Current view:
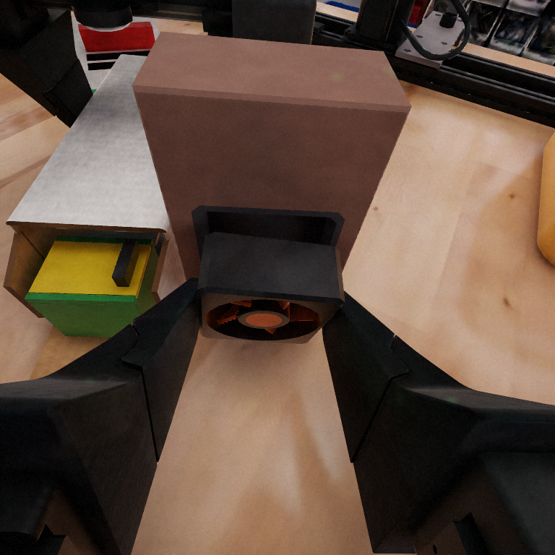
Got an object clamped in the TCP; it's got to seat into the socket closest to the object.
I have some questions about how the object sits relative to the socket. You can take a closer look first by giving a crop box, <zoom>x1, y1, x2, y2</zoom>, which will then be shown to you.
<zoom>130, 110, 400, 380</zoom>
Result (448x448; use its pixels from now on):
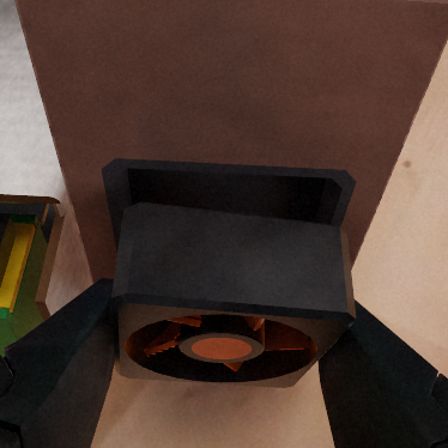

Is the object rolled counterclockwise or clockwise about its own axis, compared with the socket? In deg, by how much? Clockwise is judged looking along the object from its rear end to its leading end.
clockwise, 6°

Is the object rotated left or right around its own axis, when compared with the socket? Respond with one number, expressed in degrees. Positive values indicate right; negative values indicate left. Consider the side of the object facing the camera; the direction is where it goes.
6

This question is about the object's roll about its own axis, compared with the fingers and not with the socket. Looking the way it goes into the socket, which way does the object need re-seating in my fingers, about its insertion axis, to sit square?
Counterclockwise

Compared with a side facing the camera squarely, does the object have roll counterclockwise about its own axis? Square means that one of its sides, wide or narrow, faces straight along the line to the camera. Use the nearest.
no

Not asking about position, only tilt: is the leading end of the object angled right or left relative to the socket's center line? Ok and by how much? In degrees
right, 1°

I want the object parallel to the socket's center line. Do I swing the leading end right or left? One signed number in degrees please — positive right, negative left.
-1

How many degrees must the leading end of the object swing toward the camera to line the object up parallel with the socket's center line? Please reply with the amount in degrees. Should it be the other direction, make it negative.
-7

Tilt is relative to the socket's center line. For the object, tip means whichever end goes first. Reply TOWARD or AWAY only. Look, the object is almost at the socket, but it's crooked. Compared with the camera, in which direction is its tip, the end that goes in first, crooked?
TOWARD

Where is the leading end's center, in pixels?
(223, 266)

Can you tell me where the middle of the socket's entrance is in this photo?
(225, 246)

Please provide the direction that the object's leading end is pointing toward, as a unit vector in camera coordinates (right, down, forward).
[0.00, -0.88, 0.48]

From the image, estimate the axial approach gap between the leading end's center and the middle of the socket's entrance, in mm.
5.1 mm

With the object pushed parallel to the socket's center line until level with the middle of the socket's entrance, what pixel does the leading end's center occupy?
(224, 247)
